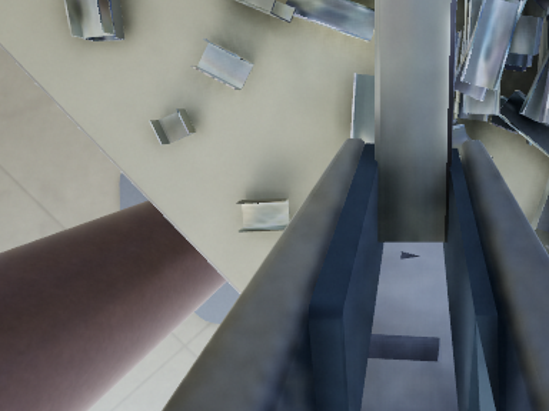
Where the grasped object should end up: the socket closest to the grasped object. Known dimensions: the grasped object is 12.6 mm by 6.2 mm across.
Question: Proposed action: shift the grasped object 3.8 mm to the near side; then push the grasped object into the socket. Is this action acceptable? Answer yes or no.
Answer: No. That move goes the wrong way. Swing the grasped object's tail end 3° right and 4° to the far side, pivoting on its leading end. Move the grasped object 3.8 mm to the far side. Then slide it straight in.
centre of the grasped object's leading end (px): [412, 235]
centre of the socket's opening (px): [402, 347]
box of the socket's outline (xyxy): [361, 333, 442, 362]
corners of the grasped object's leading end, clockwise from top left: [377, 228], [446, 229], [450, 242], [374, 242]
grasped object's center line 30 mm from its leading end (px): [414, 59]
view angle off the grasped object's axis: 69°
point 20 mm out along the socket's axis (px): [410, 243]
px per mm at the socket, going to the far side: 3.0
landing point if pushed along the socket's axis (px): [403, 359]
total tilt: 5°
